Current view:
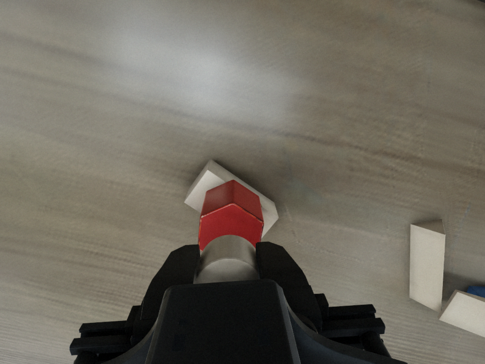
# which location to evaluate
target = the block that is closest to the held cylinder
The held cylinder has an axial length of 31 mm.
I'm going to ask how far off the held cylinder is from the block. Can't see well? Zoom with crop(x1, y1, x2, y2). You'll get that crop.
crop(150, 160, 330, 340)
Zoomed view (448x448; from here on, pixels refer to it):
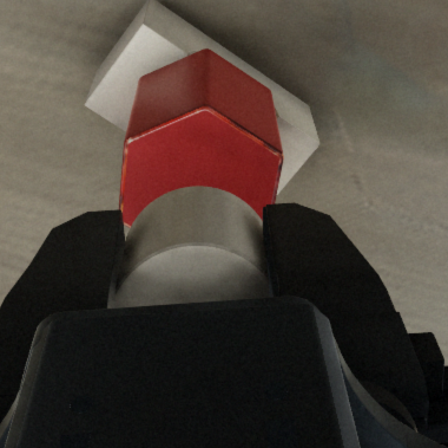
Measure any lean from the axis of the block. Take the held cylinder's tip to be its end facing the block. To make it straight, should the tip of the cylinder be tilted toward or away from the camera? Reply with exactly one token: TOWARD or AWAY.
TOWARD
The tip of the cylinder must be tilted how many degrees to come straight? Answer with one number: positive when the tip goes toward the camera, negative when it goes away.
+12°
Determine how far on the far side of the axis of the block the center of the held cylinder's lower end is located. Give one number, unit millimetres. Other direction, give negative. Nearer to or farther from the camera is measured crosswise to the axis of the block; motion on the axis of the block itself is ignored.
-2.9
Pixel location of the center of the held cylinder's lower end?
(198,256)
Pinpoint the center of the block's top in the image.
(200,189)
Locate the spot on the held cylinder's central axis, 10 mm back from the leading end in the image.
(197,277)
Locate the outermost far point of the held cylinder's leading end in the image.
(196,327)
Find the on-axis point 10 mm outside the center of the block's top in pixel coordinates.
(199,211)
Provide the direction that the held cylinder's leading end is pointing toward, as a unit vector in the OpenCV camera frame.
[-0.03, -0.13, 0.99]
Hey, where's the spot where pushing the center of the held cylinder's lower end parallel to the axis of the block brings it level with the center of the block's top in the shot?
(200,178)
